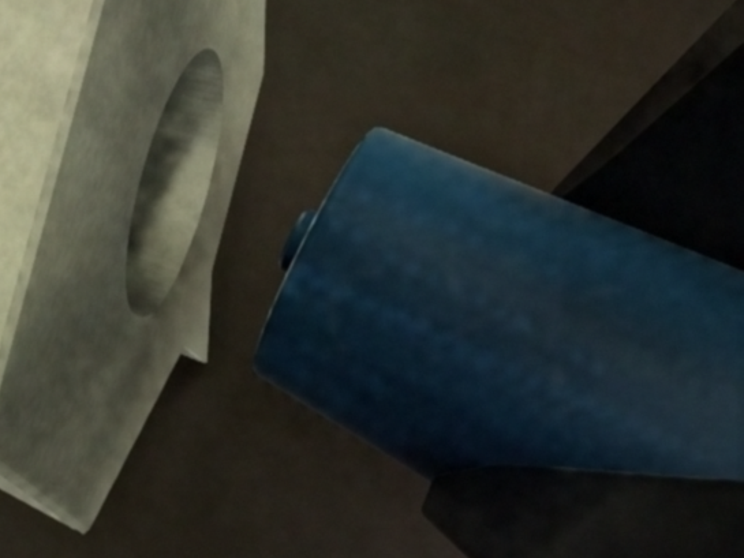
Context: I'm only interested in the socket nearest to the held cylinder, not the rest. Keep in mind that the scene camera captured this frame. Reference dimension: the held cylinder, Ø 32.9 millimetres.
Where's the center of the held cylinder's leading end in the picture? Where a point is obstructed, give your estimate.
(292,237)
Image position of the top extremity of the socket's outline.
(216,52)
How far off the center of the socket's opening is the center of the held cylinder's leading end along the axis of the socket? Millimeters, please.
13.8 mm
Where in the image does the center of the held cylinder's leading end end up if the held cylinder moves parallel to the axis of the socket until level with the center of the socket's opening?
(184,205)
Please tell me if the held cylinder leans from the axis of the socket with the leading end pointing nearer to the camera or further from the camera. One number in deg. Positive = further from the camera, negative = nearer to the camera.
3
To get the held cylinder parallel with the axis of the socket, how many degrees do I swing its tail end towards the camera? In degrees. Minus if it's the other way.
-3
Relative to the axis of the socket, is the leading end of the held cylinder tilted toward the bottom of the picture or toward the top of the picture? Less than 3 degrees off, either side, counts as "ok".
Up
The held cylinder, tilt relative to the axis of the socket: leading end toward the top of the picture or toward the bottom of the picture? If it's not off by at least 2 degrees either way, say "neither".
Up
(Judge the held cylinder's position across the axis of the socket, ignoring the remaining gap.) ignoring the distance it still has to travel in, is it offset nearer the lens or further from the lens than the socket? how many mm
further from the lens, 5.3 mm
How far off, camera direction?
5.3 mm too far from the camera.
